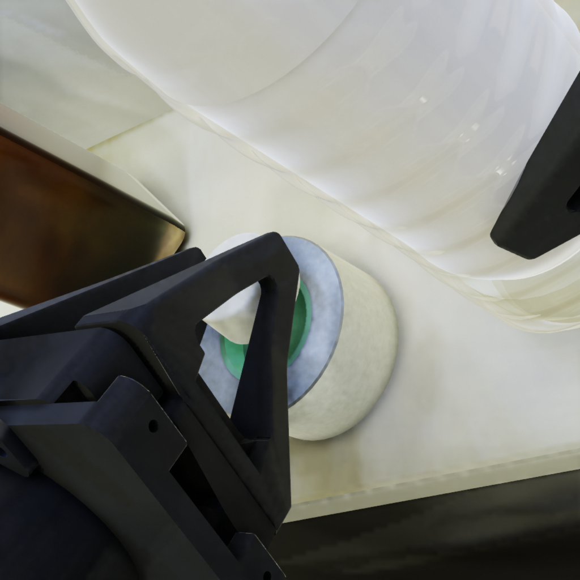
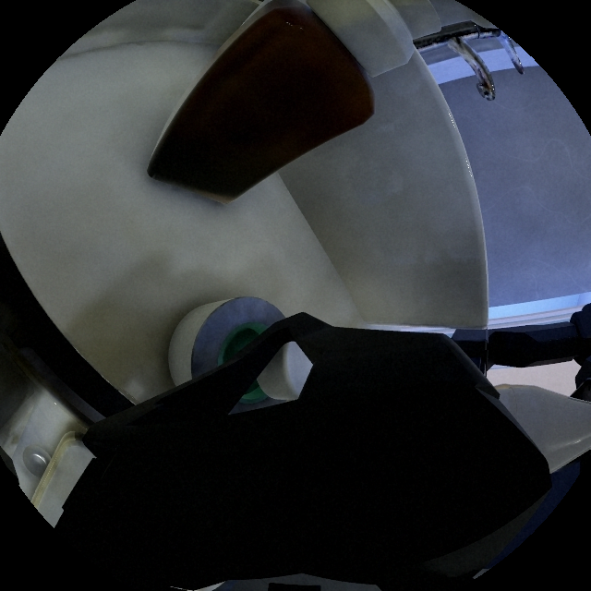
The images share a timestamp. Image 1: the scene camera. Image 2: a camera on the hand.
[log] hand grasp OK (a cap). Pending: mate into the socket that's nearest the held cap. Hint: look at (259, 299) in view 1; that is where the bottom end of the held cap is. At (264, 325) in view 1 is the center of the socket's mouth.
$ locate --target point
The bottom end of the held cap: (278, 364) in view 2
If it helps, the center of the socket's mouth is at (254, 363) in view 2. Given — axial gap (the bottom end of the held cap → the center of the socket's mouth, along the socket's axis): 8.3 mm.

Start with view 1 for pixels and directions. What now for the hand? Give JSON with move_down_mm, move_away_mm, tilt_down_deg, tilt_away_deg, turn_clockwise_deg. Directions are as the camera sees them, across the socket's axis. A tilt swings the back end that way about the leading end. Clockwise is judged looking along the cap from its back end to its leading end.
{"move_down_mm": 6.5, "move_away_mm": 1.9, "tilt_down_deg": 10, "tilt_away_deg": -6, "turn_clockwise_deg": 0}
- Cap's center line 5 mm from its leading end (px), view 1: (249, 291)
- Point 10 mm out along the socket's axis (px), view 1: (242, 315)
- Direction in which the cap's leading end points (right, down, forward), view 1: [0.60, 0.49, 0.63]
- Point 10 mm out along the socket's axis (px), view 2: (269, 365)
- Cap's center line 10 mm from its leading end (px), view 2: (297, 363)
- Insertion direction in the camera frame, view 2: [-0.74, 0.12, 0.66]
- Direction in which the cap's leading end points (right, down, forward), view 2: [-0.82, 0.23, 0.52]
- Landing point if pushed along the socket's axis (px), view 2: (265, 362)
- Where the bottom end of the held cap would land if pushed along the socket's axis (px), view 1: (277, 307)
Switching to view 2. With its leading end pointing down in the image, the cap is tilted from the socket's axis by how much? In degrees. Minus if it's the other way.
9
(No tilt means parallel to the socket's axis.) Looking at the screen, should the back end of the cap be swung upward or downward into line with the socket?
downward
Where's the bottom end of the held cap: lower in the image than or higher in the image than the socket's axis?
Higher
